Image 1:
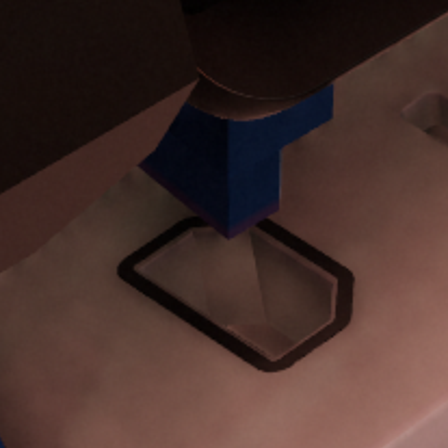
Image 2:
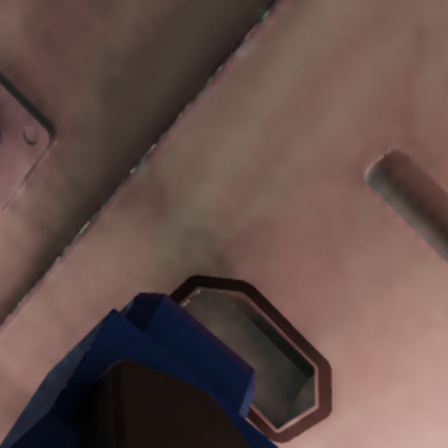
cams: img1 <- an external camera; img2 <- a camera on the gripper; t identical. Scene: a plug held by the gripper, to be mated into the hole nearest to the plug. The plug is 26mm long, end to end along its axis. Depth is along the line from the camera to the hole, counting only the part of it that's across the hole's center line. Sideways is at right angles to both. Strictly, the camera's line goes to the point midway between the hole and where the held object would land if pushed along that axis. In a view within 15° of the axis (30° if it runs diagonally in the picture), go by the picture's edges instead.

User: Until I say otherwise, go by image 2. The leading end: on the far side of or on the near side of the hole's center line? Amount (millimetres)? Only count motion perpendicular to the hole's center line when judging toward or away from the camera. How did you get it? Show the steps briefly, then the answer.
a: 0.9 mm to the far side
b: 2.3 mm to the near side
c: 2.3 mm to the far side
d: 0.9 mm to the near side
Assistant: Image 2: leading end at [186, 351], hole at [248, 354]
Image 1: leading end at [201, 170], hole at [248, 282]
Let g be the gap along the axis, d the offset away from image 2's camera, and s the offset to the right in image 2
s ≈ -5.6 mm
In image 2 it looks 3.7 mm out along the axis: 0.62 g + 0.78 d + 0.03 s = 3.7
In image 1 it looks 10.6 mm out along the axis: 0.76 g - 0.45 d - 0.47 s = 10.6
Solving: g = 9.1 mm, d = -2.3 mm
Answer: b
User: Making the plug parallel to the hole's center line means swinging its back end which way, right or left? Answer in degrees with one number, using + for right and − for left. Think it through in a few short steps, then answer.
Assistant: Leading end at [186, 351]
10 mm back along its center line: [160, 407]
If it were straight, that would be at [144, 400]
The difference has a component of 16.1 px right
At about 10.02 px/mm, that's 16.1 / 10.02 = 1.6 mm
Its back end leans asin(1.6 / 10) = 9° that way, so its leading end points left
Answer: -9
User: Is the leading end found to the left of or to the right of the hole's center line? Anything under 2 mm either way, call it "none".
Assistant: Left
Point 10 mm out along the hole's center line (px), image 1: [231, 197]
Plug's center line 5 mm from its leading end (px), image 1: [201, 129]
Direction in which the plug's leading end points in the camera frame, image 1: [-0.05, 0.73, 0.68]
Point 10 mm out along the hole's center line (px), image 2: [214, 399]
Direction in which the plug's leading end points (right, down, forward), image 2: [0.39, -0.55, 0.74]
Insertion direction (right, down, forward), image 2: [0.54, -0.49, 0.69]
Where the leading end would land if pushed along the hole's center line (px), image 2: [220, 312]
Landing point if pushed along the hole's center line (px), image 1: [216, 247]
